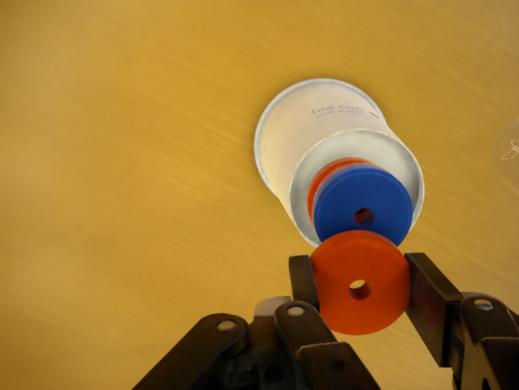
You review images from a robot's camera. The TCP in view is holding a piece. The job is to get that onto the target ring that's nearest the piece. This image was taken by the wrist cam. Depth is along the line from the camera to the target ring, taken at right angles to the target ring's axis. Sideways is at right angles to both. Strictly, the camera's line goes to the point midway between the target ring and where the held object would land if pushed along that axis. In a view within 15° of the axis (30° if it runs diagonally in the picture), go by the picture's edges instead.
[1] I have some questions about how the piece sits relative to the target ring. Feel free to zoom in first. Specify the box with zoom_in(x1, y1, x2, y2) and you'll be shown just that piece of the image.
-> zoom_in(200, 100, 490, 390)
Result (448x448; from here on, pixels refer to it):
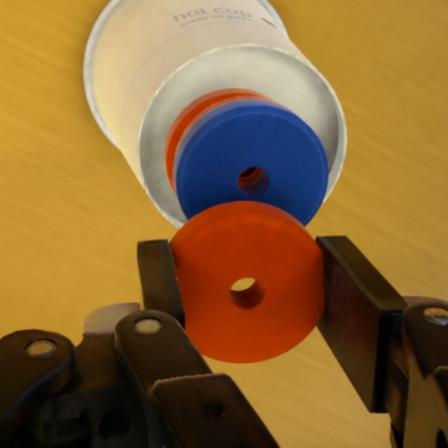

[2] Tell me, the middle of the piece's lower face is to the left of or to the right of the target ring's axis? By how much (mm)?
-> 13.5 mm left

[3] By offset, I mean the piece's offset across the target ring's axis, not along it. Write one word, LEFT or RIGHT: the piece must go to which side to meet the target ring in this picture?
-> RIGHT

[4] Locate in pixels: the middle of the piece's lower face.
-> x=238, y=273

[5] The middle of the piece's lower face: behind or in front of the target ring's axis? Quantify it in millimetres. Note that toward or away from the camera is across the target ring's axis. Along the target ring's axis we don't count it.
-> 13.4 mm behind

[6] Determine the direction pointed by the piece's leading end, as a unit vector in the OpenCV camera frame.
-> [0.00, -0.30, 0.96]

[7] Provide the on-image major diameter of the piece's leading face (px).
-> 161

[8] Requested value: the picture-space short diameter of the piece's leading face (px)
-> 142

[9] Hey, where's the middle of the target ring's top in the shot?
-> x=254, y=182

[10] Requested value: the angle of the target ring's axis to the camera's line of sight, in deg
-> 24

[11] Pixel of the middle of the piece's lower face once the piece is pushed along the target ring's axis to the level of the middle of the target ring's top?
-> x=228, y=251

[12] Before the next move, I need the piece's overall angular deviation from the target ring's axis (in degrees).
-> 1
